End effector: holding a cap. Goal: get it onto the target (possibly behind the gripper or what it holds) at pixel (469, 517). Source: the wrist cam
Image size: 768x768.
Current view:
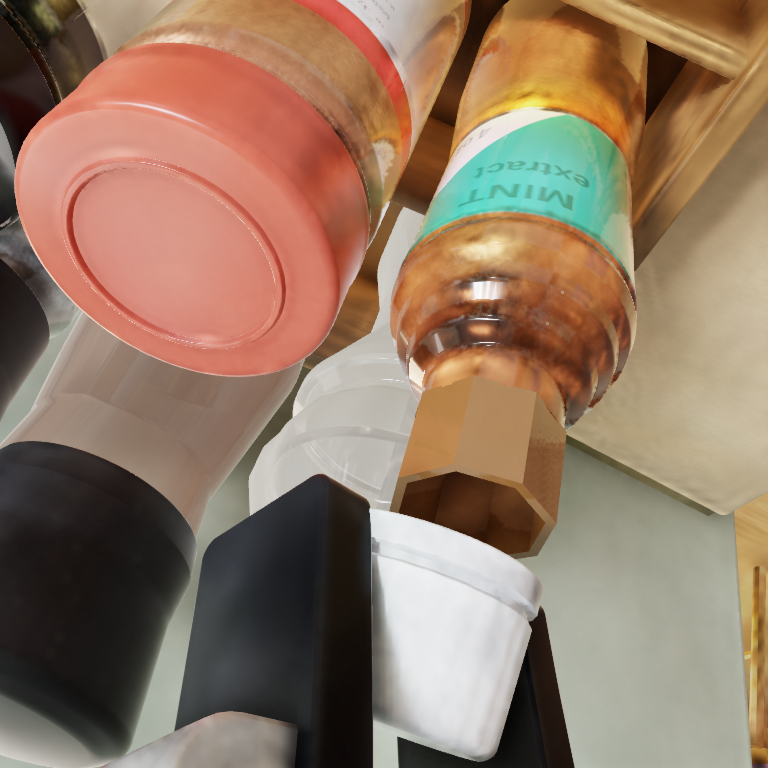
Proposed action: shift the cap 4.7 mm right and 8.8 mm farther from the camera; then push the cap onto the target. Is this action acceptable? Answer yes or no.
No. Swing the cap's back end 4 degrees right and 16 degrees closer to the camera, pivoting on its leading end. Then make that move, and slide it straight on.
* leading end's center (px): [424, 554]
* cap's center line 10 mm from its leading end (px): [400, 634]
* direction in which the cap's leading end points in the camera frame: [0.31, -0.85, 0.42]
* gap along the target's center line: 12.5 mm
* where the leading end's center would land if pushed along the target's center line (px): [443, 474]
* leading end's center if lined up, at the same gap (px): [453, 596]
